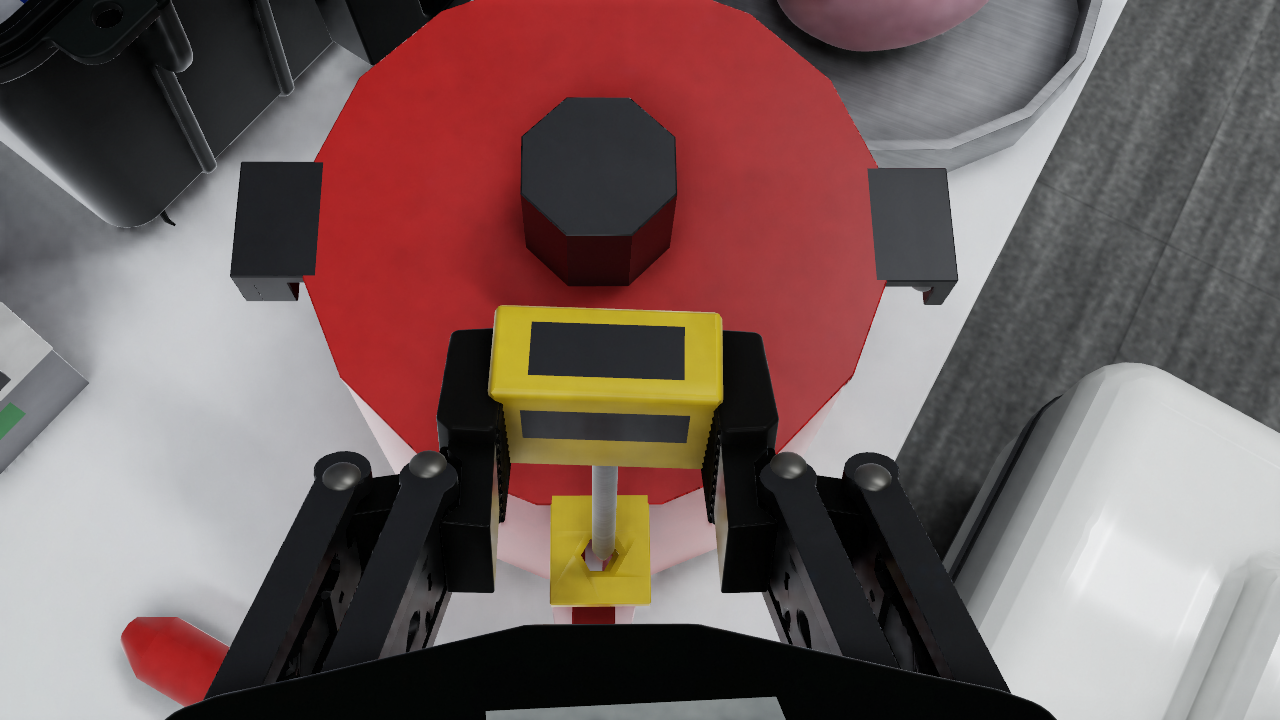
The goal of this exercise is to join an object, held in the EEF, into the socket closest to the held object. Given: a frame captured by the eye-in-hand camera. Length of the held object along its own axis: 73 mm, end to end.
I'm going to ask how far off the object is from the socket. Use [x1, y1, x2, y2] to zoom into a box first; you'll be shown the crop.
[540, 480, 680, 620]
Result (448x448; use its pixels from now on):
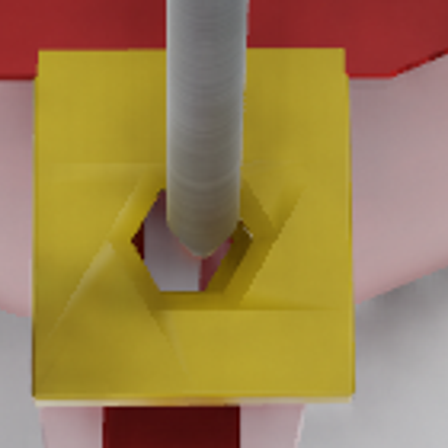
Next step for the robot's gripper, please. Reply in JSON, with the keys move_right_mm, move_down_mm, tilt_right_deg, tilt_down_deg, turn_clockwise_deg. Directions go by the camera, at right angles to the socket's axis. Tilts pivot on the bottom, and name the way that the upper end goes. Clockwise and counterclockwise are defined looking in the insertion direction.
{"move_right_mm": -0.6, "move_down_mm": -0.9, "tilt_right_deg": 0, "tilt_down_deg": 10, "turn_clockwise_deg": 0}
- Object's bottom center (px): (202, 246)
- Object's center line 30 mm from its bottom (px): (206, 24)
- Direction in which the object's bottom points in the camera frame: [-0.03, 0.50, 0.87]
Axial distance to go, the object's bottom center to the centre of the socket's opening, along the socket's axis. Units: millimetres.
Can't tell exactly when looking along the axis: about 0 to 9 mm. A look from the side would help.
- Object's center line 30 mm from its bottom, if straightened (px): (209, 127)
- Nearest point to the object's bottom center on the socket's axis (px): (192, 230)
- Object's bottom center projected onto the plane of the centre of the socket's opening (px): (201, 251)
